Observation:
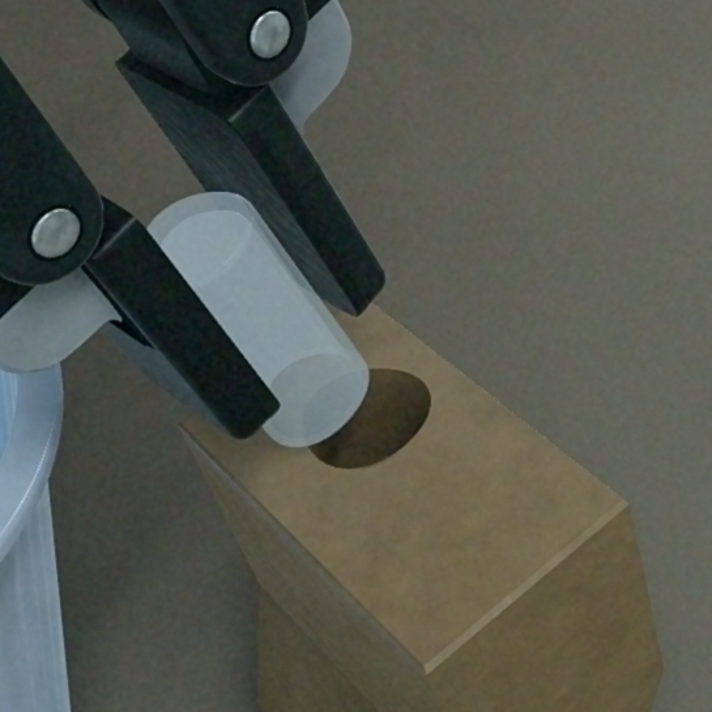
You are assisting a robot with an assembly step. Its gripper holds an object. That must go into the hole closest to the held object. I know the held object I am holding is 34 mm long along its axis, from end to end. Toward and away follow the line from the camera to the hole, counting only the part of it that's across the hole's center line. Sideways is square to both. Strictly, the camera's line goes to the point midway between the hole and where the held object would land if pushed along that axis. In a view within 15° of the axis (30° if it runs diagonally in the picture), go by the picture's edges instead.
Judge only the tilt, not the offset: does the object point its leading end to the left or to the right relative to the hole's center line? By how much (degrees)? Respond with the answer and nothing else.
Right, 9°

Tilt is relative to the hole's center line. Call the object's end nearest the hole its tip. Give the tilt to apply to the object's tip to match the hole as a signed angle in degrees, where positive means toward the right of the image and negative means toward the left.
-9°

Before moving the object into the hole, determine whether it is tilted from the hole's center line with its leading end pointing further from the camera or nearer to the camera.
Further

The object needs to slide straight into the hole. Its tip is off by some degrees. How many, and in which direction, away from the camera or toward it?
5 degrees, away from the camera.

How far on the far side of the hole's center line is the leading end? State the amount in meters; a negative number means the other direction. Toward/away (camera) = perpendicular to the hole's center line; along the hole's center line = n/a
0.0038

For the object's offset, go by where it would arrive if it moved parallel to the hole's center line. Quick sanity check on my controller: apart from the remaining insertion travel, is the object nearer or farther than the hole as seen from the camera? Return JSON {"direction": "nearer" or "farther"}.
{"direction": "farther"}

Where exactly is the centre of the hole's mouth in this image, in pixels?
[365, 415]

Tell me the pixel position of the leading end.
[312, 394]

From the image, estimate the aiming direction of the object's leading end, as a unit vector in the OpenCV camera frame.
[0.24, 0.61, 0.76]

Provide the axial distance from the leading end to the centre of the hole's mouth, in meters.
0.0036 m

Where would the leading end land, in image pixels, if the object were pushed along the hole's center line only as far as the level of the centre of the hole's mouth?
[319, 412]

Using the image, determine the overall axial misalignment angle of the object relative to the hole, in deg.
11°
